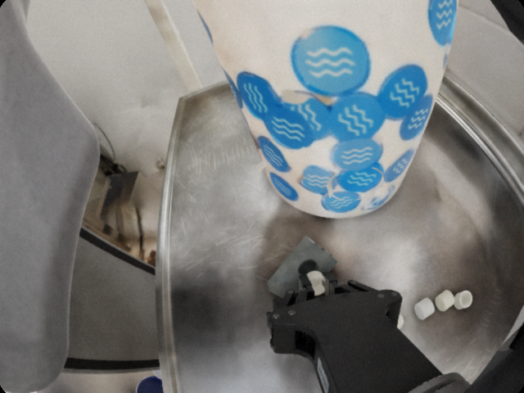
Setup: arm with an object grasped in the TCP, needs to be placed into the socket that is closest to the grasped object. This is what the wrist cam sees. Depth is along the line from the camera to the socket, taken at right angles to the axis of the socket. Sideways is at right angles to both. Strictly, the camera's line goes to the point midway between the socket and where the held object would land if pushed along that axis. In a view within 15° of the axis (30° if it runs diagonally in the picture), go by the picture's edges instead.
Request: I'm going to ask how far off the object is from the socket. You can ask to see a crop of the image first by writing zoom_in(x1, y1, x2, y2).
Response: zoom_in(260, 220, 360, 320)
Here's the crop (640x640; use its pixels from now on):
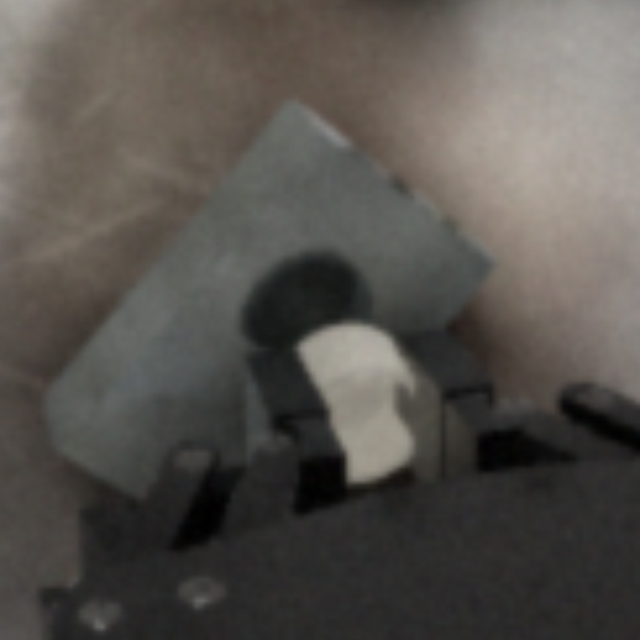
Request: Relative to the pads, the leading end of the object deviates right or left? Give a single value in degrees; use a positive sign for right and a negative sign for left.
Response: 0
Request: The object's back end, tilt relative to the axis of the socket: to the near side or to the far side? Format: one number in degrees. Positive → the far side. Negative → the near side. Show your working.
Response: If it were straight, the object would be seen about 32° from end-on
It's seen about 32° from end-on
Its back end leans 32 - 32 = 0°
=> 0
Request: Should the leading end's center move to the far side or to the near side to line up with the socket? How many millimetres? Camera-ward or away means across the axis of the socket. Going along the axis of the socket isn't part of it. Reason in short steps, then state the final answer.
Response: Leading end at [339, 378], socket at [307, 314]
Gap along the axis ≈ 0.6 mm
Pushed straight in, it lands at [338, 376]
Its miss has a component of 68.4 px to the far side
Scale that way ≈ 5.92 px/mm
Offset = 68.4 / 5.92 = 11.6 mm
=> 11.6 mm to the near side
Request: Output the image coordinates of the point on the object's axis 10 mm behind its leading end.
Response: [356, 411]
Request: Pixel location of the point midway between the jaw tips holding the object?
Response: [349, 400]
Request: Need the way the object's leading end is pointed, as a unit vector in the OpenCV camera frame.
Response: [-0.03, -0.13, 0.99]
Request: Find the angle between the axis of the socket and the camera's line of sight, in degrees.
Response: 29
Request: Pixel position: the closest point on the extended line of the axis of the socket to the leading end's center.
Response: [308, 316]
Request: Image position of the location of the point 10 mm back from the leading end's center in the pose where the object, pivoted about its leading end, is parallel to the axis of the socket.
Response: [359, 409]
